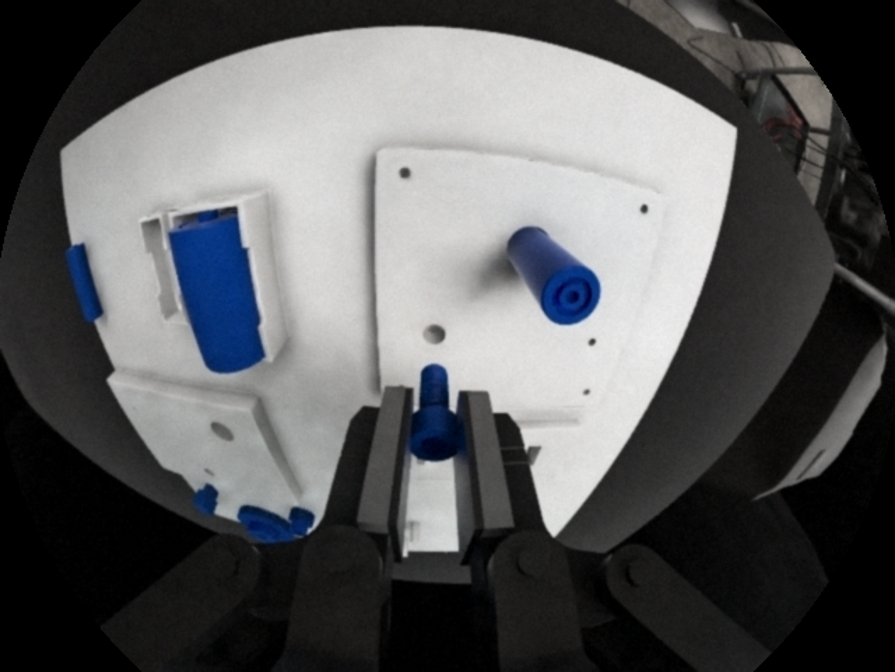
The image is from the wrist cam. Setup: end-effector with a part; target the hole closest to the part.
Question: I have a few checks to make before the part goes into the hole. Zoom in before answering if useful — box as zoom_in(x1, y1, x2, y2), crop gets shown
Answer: zoom_in(340, 250, 540, 450)
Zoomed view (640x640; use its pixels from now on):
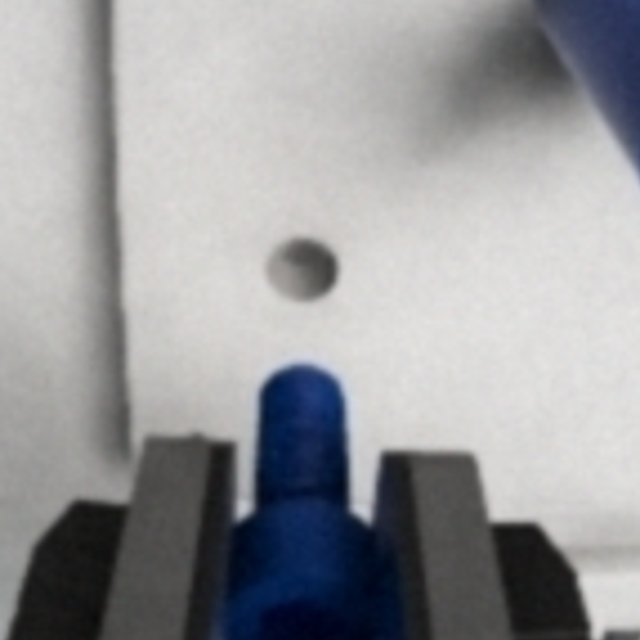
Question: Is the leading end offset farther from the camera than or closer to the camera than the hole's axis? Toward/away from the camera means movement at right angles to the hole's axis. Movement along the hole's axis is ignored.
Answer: closer
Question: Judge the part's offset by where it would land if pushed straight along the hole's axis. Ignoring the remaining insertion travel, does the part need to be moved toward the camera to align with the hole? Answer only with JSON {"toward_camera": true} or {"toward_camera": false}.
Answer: {"toward_camera": false}
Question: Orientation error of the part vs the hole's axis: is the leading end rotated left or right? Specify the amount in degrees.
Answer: 0 degrees
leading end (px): (302, 399)
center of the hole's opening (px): (301, 271)
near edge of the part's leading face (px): (302, 364)
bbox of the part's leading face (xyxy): [259, 364, 345, 432]
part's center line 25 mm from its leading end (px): (302, 601)
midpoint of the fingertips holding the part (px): (303, 592)
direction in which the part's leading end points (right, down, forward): [-0.03, -0.52, 0.85]
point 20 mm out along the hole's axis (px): (300, 368)
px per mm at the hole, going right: 8.0
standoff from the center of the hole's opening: 31 mm
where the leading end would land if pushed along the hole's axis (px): (304, 236)
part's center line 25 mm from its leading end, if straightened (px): (300, 602)
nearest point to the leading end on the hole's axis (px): (299, 438)
